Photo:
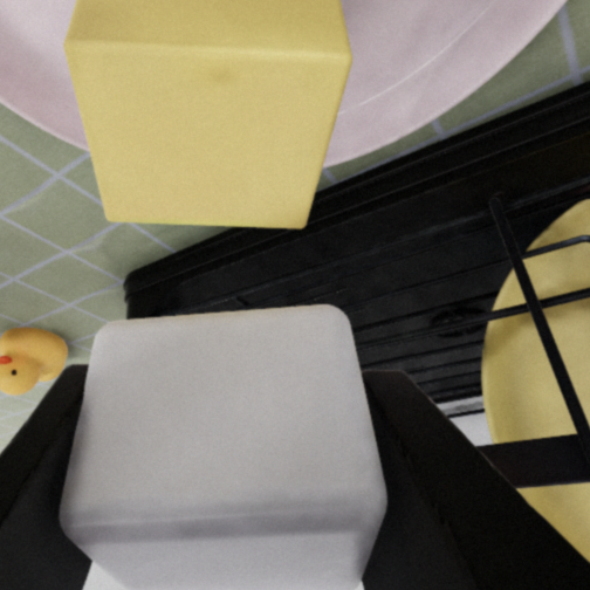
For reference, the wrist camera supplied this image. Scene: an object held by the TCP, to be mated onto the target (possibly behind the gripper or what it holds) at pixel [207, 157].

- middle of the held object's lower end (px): (231,372)
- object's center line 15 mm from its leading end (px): (233,471)
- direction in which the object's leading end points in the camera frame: [-0.02, -0.72, 0.69]
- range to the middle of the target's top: 7.4 cm
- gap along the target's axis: 23.7 mm
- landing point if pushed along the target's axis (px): (230,246)
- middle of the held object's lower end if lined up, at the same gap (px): (203,304)
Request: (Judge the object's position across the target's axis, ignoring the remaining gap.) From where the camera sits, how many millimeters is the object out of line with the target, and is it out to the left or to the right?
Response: 3.8 mm, to the right
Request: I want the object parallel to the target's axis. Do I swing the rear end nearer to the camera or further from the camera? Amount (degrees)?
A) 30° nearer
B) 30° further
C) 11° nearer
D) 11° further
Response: D
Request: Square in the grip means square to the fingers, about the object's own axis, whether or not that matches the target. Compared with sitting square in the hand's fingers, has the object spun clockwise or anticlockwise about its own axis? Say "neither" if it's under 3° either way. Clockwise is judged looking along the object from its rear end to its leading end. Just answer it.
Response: anticlockwise
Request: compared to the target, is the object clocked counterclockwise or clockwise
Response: counterclockwise
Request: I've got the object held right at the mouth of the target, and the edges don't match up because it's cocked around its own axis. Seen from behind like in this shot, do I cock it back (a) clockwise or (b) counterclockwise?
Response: a
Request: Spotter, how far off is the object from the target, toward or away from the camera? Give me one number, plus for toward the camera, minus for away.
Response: -22.1 mm
